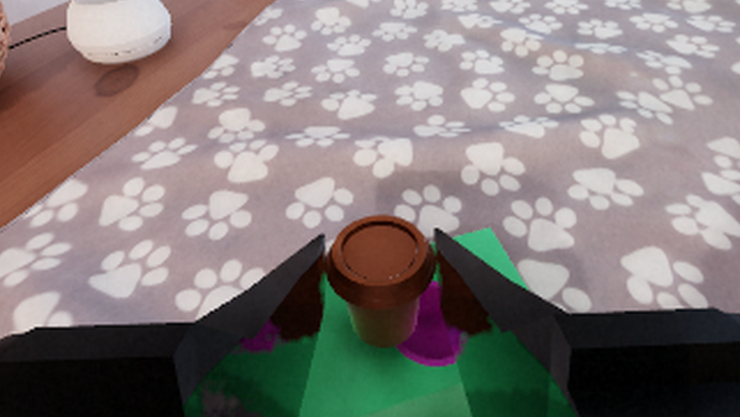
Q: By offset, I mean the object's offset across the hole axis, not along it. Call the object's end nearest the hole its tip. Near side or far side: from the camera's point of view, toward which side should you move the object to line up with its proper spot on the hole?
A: Far side
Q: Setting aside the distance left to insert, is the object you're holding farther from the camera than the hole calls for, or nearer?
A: Nearer
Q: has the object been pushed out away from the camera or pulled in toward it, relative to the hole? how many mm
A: pulled in toward the camera, 1.8 mm
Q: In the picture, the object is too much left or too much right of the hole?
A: Too much left
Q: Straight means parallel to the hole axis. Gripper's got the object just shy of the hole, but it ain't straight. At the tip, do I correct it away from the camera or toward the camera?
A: Away
